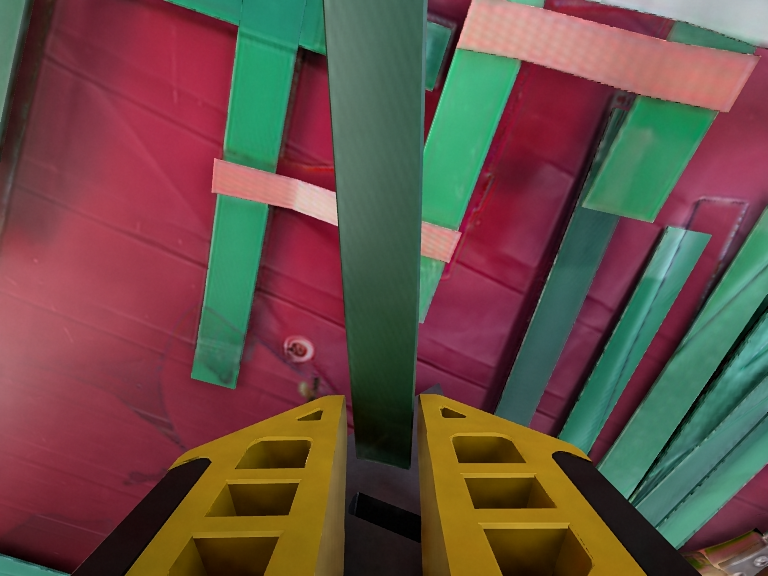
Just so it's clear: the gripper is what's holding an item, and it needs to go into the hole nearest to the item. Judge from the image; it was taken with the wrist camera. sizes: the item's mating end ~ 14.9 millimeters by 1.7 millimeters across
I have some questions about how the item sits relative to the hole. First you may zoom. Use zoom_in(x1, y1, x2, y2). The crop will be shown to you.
zoom_in(260, 256, 580, 576)
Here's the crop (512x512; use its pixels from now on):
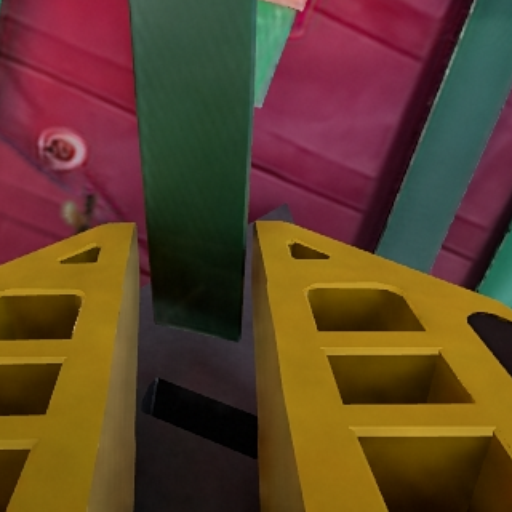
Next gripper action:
Swing the item's back end 8.7 deg right and 8.5 deg away from the camera, pivoting on its leading end. Move the item 3.8 mm right and 4.6 mm toward the camera. Then slide it straight in.
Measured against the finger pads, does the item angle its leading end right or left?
Right
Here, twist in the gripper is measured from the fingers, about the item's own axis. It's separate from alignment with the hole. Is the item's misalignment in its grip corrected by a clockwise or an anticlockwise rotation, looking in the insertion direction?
Anticlockwise
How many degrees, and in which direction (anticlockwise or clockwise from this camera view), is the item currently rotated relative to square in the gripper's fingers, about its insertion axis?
20.0°, clockwise
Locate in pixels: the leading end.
[196, 331]
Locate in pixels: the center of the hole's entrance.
[205, 416]
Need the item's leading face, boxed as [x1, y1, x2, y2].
[152, 315, 242, 348]
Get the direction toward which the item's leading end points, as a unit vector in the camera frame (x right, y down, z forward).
[0.04, 0.87, 0.50]
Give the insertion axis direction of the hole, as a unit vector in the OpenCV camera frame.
[-0.14, 0.91, 0.39]
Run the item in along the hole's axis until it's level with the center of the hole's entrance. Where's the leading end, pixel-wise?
[186, 385]
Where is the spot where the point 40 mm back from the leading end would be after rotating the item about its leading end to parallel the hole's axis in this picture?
[239, 102]
